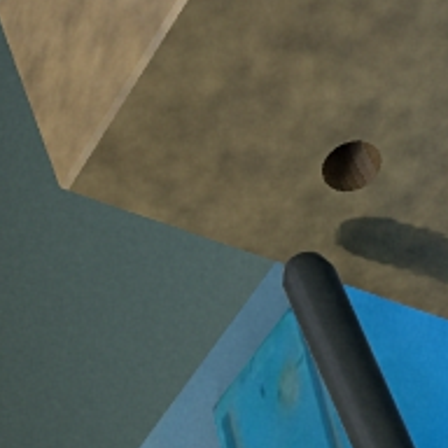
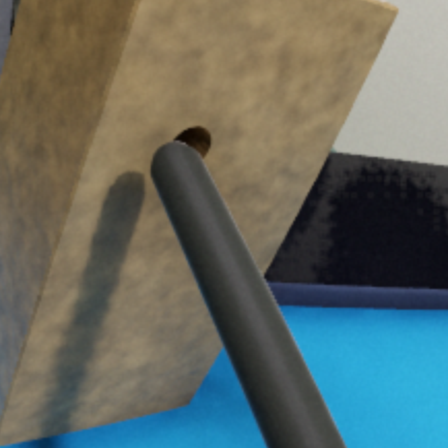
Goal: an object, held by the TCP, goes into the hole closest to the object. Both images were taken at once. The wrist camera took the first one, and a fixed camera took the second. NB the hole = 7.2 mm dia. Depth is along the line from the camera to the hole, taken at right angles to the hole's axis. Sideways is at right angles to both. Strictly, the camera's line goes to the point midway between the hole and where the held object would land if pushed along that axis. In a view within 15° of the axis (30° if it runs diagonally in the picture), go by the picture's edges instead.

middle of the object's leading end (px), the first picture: (300, 257)
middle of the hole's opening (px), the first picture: (352, 166)
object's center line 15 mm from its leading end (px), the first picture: (348, 366)
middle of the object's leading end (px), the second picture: (168, 151)
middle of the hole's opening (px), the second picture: (189, 148)
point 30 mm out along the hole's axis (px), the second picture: (325, 294)
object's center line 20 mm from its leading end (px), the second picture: (229, 280)
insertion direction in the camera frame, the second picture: [-0.45, -0.58, 0.67]
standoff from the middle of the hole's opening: 7.0 mm
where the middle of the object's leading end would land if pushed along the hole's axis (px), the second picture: (141, 121)
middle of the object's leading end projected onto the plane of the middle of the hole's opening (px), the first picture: (281, 216)
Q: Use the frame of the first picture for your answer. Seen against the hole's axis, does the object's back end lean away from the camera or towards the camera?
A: away
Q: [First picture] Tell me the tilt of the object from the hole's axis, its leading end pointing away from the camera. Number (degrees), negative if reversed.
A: -12
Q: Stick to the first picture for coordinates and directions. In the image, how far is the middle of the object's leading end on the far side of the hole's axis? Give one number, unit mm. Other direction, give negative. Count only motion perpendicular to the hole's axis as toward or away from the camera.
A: +2.4
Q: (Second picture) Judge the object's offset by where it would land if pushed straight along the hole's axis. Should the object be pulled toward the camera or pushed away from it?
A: pushed
